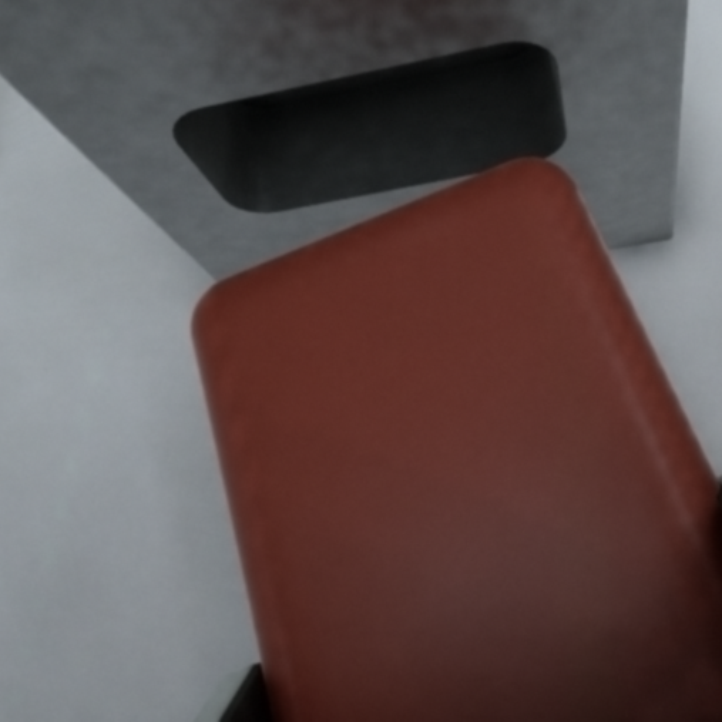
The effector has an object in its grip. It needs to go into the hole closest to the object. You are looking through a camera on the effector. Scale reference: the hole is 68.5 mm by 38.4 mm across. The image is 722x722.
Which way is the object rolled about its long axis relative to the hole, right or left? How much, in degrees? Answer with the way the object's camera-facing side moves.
1 degree left
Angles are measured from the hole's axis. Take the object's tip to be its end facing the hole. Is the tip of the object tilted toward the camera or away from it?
toward
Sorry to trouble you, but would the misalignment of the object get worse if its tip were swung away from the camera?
No
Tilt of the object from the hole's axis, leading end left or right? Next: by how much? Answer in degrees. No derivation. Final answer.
13 degrees left
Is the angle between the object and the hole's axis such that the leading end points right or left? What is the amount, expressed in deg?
13 degrees left
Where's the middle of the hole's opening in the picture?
[375, 138]
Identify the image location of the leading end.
[383, 244]
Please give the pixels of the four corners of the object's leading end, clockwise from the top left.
[192, 283], [534, 142], [550, 209], [259, 327]
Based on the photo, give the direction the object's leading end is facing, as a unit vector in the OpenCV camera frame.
[-0.31, -0.83, 0.46]
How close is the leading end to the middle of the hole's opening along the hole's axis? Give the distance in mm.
21.9 mm
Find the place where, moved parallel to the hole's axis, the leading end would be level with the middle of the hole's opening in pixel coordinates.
[375, 138]
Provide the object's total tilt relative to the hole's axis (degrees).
14
